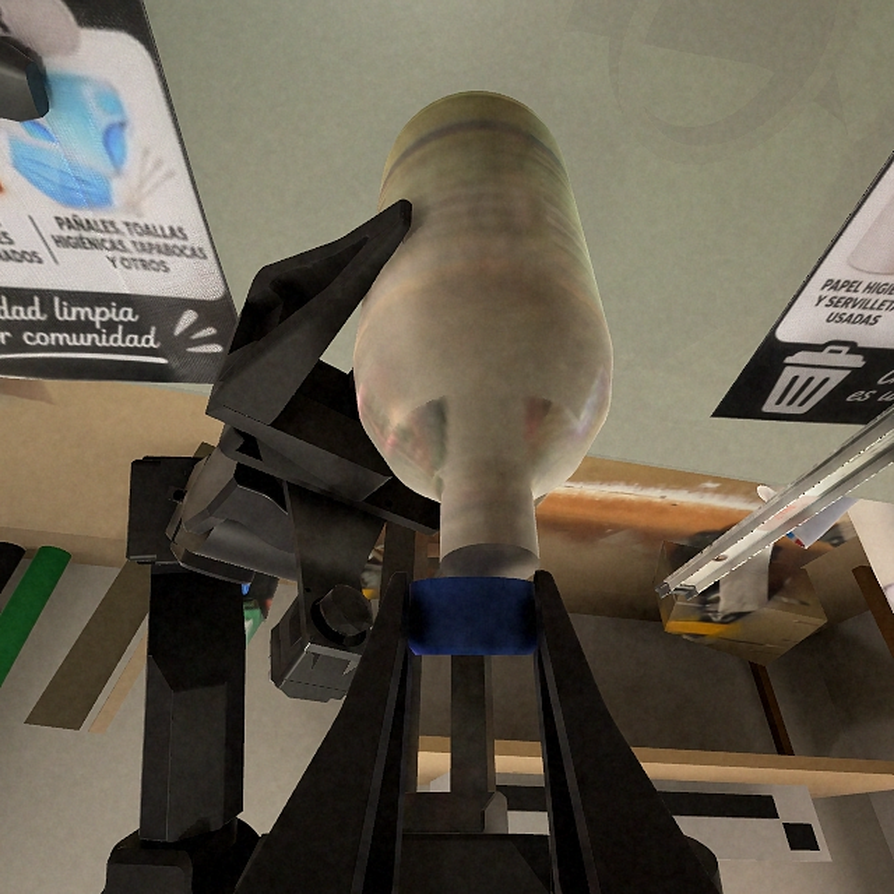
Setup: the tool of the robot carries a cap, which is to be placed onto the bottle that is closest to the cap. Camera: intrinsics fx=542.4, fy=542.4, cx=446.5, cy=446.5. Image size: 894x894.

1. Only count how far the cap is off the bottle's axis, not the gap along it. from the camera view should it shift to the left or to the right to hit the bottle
to the right

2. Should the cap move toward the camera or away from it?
away

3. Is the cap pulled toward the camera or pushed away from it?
pulled

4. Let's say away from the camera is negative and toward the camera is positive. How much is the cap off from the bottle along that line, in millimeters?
+3.9 mm

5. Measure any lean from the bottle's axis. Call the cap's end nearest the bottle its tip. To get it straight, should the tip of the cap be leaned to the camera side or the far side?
Lean it 16.3° to the far side.
